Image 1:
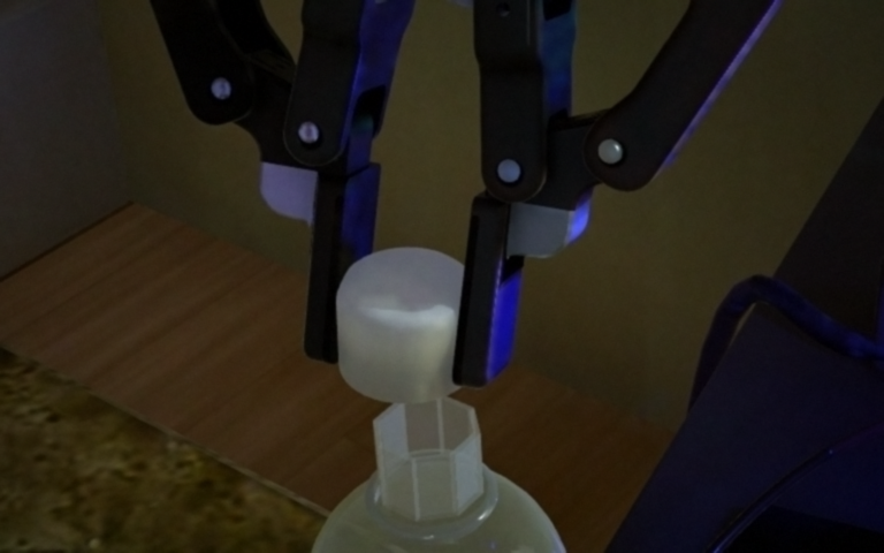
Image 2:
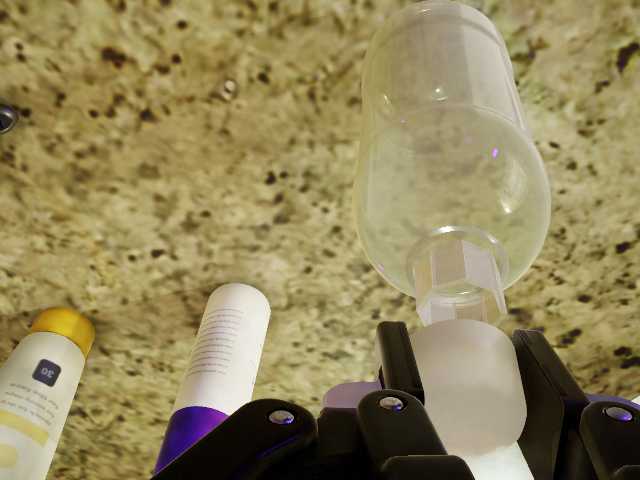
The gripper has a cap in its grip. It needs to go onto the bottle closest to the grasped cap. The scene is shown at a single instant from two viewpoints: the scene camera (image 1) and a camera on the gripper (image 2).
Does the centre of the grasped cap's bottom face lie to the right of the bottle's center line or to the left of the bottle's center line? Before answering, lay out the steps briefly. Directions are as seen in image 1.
Leading end at (408, 360), bottle at (426, 426)
Gap along the axis ≈ 16.7 mm
Pushed straight on, it lands at (413, 426)
Its miss has a component of 13.1 px left
Scale that way ≈ 4.89 px/mm
Offset = 13.1 / 4.89 = 2.7 mm
So: left
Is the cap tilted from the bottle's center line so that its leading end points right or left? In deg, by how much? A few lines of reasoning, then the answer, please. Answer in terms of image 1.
Leading end at (408, 360)
10 mm back along its center line: (406, 320)
If it were straight, that would be at (405, 319)
The difference has a component of 1.1 px right
At about 5.08 px/mm, that's 1.1 / 5.08 = 0.2 mm
Its back end leans asin(0.2 / 10) = 1° that way, so its leading end points left
So: left, 1°
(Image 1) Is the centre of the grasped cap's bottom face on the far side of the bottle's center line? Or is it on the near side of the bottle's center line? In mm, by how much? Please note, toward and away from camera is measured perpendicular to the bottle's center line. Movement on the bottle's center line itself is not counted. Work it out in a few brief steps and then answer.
Image 1: leading end at (408, 360), bottle at (426, 426)
Image 2: leading end at (455, 360), bottle at (461, 312)
Let g be the gap along the axis, d the offset away from image 1's camera, and s the offset to the right in image 1
s ≈ -2.7 mm
In image 1 it looks 13.4 mm out along the axis: 0.79 g + 0.62 d = 13.4
In image 2 it looks 11.3 mm out along the axis: 0.68 g - 0.73 d - 0.09 s = 11.3
Solving: g = 16.7 mm, d = 0.4 mm
So: far side, 0.4 mm
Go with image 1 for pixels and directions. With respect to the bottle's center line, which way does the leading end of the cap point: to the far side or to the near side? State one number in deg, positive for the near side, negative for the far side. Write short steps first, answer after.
If it were straight, the cap would be seen about 54° from end-on
It's seen about 53° from end-on
Its back end leans 54 - 53 = 1° to the near side, so its leading end points to the far side
So: -1
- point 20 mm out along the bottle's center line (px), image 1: (421, 347)
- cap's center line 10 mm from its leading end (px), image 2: (460, 393)
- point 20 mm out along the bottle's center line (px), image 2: (468, 370)
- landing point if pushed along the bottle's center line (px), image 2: (450, 312)
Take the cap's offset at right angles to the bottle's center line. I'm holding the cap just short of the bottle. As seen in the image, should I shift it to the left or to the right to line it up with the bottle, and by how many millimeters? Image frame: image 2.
To the right, 2.7 mm
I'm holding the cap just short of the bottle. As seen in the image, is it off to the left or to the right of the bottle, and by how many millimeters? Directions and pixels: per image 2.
To the left, 2.7 mm
